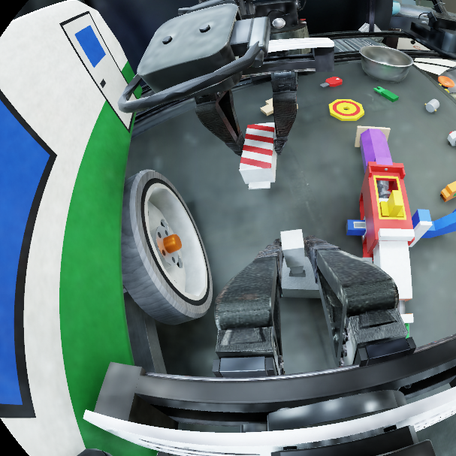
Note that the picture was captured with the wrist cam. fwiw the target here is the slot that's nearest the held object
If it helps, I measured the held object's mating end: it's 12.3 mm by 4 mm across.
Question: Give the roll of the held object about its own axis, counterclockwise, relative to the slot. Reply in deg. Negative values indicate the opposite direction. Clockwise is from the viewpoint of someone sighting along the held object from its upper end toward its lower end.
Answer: +10
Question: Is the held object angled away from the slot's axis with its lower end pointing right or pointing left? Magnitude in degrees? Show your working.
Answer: Lower end at (297, 271)
50 mm back along its center line: (293, 249)
If it were straight, that would be at (291, 250)
The difference has a component of 2.0 px right
At about 1.55 px/mm, that's 2.0 / 1.55 = 1.3 mm
Its upper end leans asin(1.3 / 50) = 1° that way, so its lower end points left
Final answer: 1 degree left
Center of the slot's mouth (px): (297, 273)
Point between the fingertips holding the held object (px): (291, 243)
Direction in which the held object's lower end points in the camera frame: [0.08, 0.45, 0.89]
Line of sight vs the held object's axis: 17 degrees
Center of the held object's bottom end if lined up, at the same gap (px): (296, 269)
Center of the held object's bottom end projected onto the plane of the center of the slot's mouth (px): (298, 275)
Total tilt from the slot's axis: 1 degree
